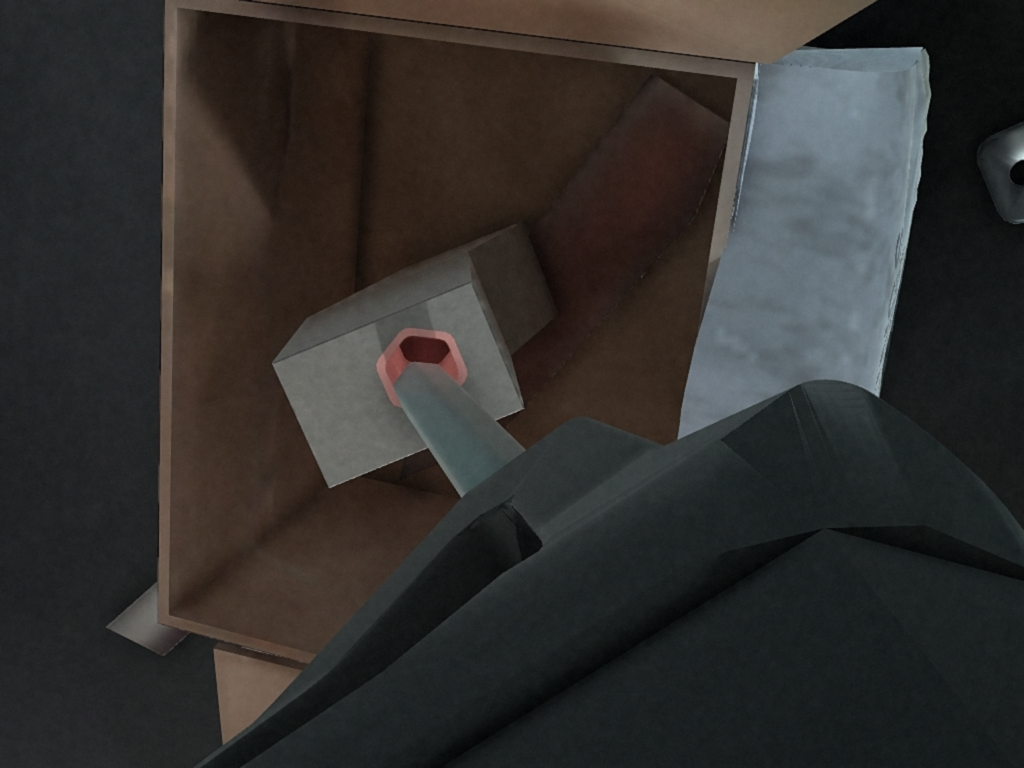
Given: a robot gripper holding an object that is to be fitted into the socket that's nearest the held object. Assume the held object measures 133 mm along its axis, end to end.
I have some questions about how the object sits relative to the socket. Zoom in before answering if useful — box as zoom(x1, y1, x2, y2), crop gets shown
zoom(320, 290, 480, 450)
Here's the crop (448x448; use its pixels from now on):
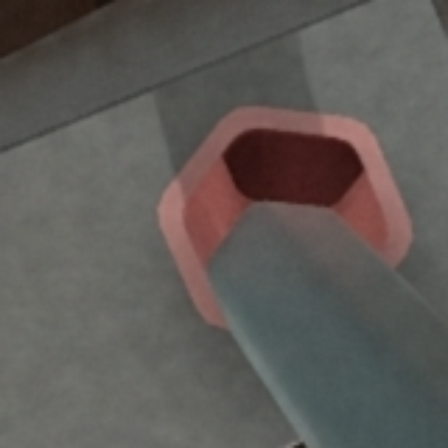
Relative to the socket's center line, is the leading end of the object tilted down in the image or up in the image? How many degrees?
2° down
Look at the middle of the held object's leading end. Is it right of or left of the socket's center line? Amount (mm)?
0.1 mm left
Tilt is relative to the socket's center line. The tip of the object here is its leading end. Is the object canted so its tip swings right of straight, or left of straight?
Left
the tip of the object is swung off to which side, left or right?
left
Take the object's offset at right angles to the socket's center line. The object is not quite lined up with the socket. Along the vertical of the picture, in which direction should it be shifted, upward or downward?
Upward
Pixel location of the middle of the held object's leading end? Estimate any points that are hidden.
(284, 274)
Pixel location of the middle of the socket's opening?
(285, 223)
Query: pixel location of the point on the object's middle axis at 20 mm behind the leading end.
(338, 340)
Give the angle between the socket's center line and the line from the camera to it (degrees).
11
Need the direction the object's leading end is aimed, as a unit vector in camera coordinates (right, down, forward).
[-0.20, -0.16, 0.97]
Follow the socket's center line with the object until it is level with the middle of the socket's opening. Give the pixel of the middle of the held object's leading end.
(284, 269)
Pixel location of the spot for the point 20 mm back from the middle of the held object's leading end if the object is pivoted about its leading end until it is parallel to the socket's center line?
(274, 356)
